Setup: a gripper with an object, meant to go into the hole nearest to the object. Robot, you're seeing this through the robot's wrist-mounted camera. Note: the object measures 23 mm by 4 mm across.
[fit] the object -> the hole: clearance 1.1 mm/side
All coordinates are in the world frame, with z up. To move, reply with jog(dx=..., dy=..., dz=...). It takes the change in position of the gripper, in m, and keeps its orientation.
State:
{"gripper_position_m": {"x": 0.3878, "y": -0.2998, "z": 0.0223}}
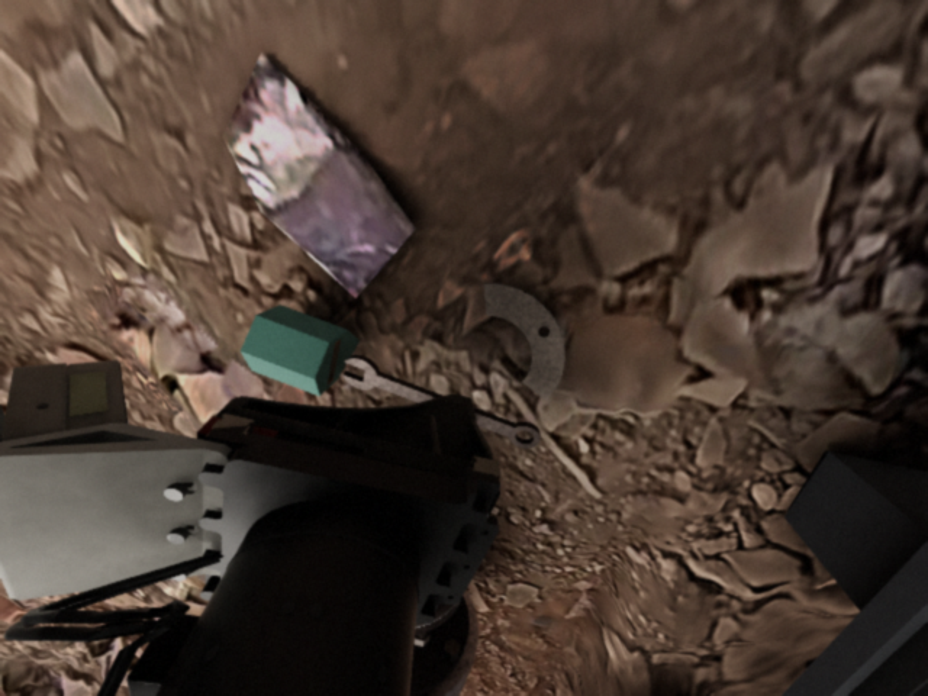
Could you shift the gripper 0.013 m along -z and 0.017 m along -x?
jog(dx=-0.0170, dy=0.0000, dz=-0.0130)
